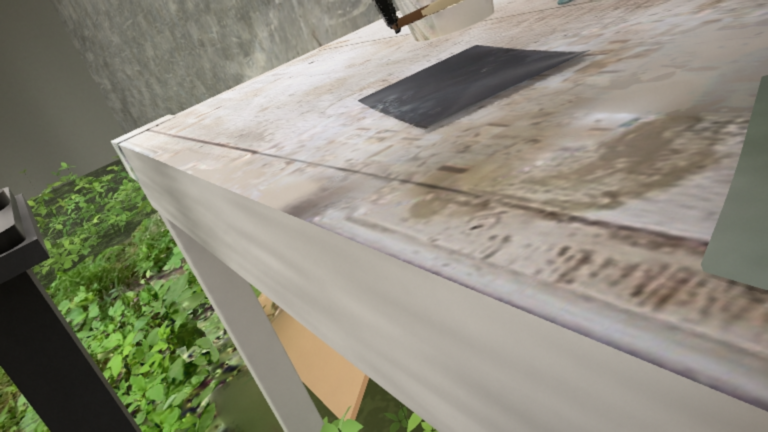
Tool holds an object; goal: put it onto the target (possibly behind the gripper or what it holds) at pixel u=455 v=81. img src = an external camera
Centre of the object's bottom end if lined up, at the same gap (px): x=433, y=13
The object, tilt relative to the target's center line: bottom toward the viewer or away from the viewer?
Toward
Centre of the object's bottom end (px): x=433, y=13
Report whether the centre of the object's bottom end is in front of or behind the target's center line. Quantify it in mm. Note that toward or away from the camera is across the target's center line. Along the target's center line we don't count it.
Can't tell exactly from this view: probably between 3.0 mm in front and 7.0 mm behind. I'd look again from closer, or from another side.
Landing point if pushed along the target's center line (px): x=456, y=81
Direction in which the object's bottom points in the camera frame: [0.38, 0.89, 0.26]
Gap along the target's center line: 33.9 mm
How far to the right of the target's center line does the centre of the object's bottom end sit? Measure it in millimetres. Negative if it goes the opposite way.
0.0
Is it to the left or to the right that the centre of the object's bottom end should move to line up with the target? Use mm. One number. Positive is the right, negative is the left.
0.0
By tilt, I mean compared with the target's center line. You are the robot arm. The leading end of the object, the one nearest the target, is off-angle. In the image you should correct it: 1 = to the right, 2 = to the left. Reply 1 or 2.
2
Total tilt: 7°
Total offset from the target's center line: 0.6 mm
